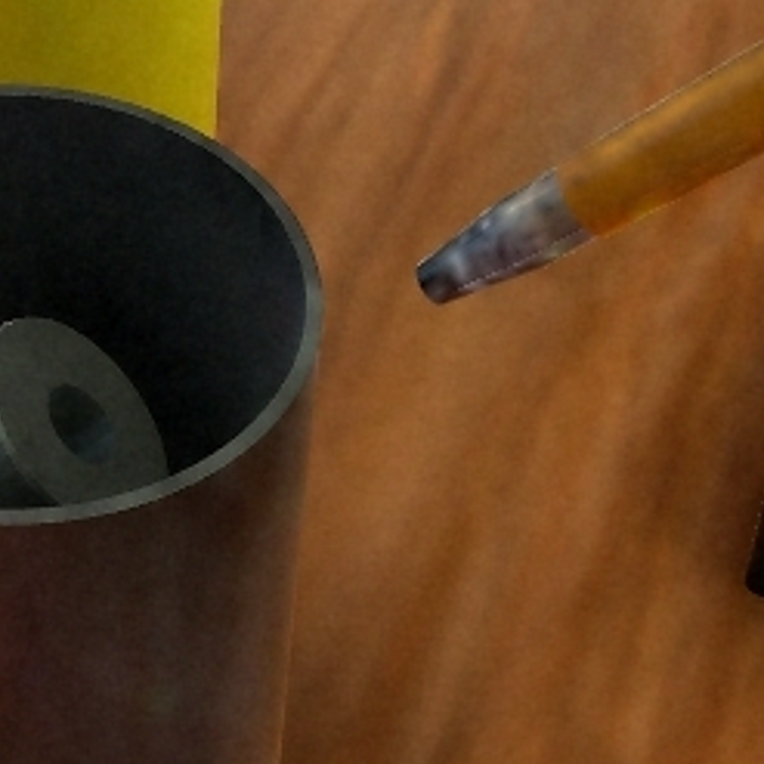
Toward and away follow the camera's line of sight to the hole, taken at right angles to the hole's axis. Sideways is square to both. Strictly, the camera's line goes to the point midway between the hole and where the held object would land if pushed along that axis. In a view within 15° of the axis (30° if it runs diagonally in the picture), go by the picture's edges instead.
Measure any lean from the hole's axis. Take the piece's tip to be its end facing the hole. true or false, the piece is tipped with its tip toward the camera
false
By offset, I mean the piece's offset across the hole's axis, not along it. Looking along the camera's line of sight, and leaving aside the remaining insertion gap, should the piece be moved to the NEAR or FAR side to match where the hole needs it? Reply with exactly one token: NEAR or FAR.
FAR
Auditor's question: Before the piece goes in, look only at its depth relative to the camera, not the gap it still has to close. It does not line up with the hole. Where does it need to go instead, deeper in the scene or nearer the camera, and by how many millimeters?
Deeper in the scene, 4 mm
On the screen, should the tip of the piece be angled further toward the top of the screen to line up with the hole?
No
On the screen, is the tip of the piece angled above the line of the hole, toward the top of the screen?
Yes
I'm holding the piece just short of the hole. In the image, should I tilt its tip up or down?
Down
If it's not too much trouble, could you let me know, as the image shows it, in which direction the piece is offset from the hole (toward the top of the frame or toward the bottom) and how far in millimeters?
Toward the bottom of the frame, 5 mm
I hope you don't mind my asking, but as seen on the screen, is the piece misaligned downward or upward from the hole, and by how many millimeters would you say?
Downward, 5 mm
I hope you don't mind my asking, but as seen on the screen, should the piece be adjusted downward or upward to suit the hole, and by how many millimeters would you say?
Upward, 5 mm
